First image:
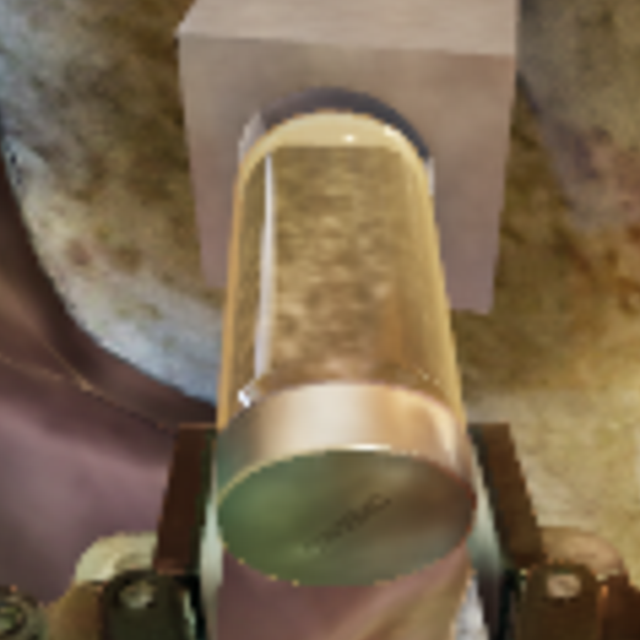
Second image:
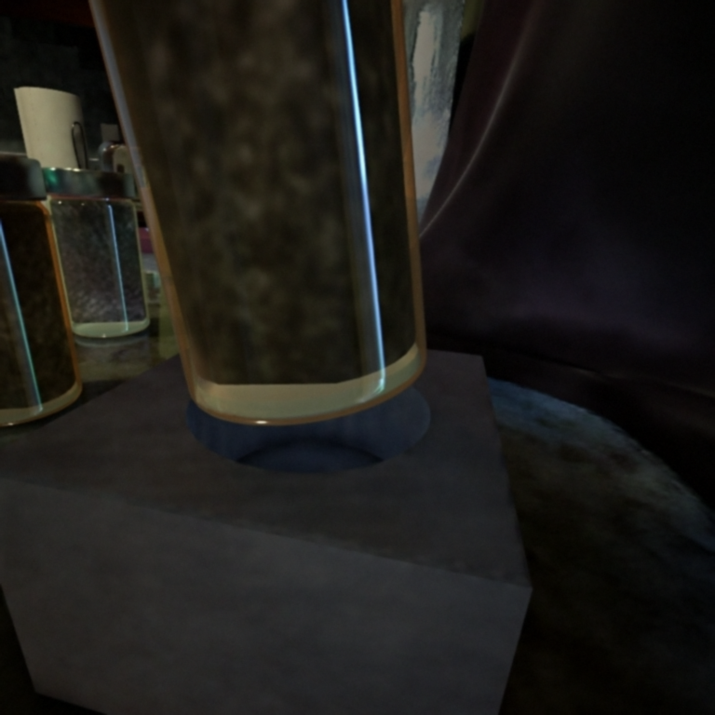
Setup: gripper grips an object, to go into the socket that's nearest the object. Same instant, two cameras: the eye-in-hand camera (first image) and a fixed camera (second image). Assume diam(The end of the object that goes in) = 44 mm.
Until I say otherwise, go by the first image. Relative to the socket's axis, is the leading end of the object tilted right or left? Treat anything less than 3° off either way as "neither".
Left

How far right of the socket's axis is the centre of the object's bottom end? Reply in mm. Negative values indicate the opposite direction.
0
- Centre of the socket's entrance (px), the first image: [334, 172]
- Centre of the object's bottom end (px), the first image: [331, 185]
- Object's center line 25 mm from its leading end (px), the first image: [334, 258]
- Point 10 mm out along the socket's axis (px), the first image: [327, 198]
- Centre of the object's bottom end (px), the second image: [313, 378]
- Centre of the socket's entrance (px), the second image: [312, 401]
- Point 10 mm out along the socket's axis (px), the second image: [313, 353]
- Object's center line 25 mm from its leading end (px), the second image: [291, 245]
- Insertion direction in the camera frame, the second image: [-0.06, 0.94, 0.35]
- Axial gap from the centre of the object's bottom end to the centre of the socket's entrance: 5 mm
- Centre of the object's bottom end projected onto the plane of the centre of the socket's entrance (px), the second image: [312, 400]
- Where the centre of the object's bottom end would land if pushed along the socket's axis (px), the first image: [334, 173]

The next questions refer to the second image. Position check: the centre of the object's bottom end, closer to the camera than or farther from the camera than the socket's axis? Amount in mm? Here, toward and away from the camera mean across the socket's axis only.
0 mm
